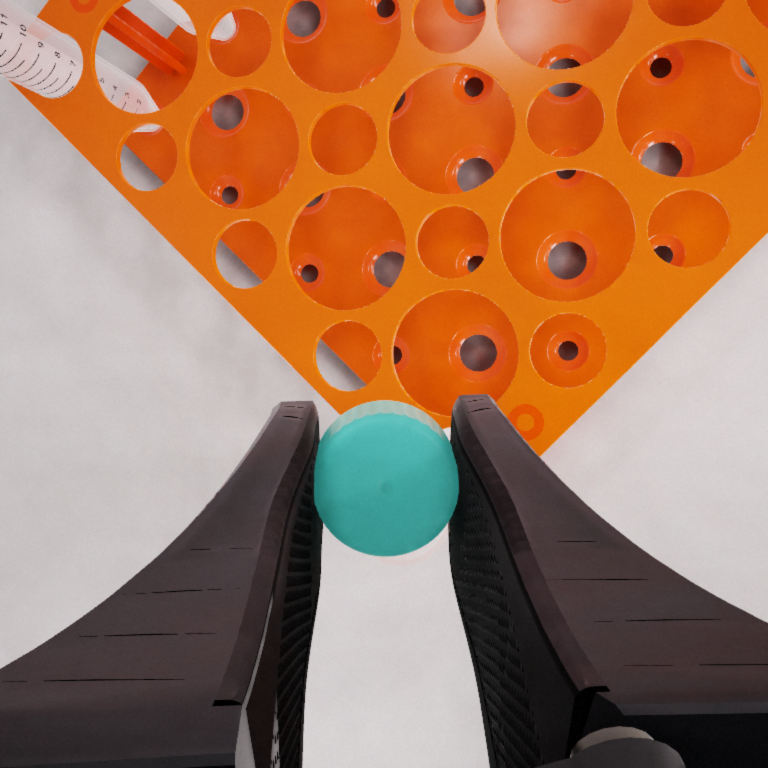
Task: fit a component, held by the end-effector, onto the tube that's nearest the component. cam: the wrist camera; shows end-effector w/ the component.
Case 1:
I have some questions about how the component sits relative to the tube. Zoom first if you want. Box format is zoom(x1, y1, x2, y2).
zoom(230, 340, 540, 650)
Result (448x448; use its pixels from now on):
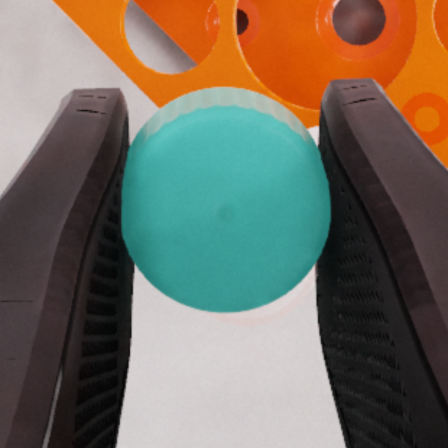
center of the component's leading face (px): [223, 188]
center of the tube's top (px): [243, 249]
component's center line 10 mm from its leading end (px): [225, 211]
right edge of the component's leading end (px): [326, 186]
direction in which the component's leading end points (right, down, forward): [-0.02, -0.11, 0.99]
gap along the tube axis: 6 mm
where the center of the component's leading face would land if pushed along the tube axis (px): [236, 179]
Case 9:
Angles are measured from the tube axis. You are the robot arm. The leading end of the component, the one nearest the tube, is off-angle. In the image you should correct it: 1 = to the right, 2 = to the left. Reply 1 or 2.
1
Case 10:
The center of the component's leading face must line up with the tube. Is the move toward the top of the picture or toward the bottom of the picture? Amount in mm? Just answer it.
8 mm down
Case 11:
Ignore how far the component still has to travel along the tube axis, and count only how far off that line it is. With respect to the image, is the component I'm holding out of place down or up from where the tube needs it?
up
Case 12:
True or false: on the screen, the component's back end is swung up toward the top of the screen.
False
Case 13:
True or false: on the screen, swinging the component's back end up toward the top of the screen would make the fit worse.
False
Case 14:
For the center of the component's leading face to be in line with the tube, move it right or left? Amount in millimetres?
1 mm right
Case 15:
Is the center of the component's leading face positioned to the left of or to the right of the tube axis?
left
